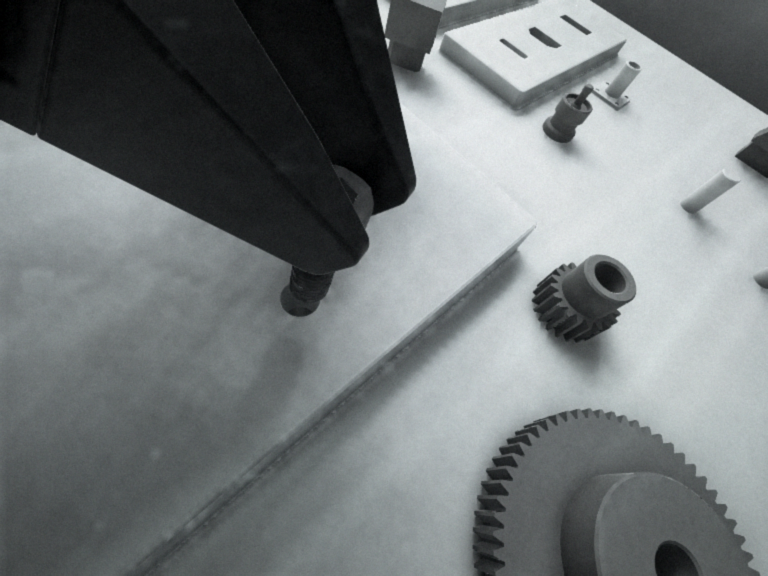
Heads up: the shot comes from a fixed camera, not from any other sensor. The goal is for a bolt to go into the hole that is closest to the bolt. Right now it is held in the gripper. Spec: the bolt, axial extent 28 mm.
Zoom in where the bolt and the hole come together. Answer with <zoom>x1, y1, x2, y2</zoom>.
<zoom>260, 250, 370, 360</zoom>
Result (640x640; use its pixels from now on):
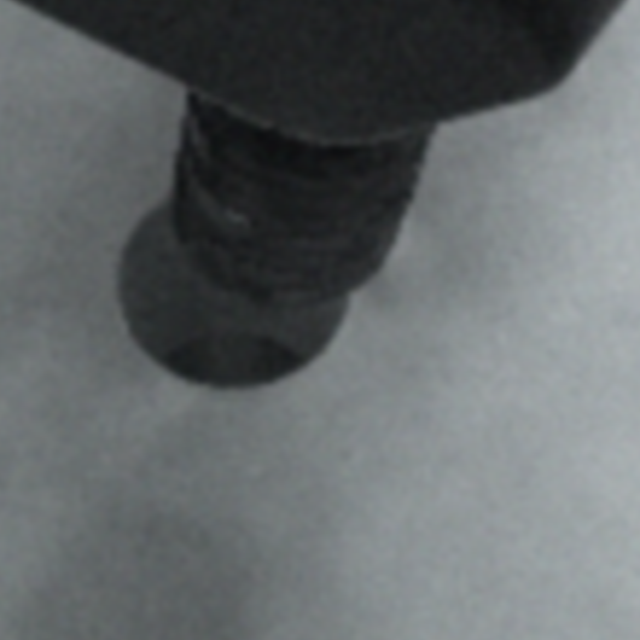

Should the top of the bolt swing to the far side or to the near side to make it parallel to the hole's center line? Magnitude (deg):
0 degrees

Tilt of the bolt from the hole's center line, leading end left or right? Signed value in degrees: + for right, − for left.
-5
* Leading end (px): (285, 212)

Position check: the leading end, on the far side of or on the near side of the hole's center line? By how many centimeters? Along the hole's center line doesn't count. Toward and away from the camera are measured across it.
0.2 cm to the near side
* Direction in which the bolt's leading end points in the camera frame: [-0.29, 0.48, 0.83]
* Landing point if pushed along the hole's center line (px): (278, 320)
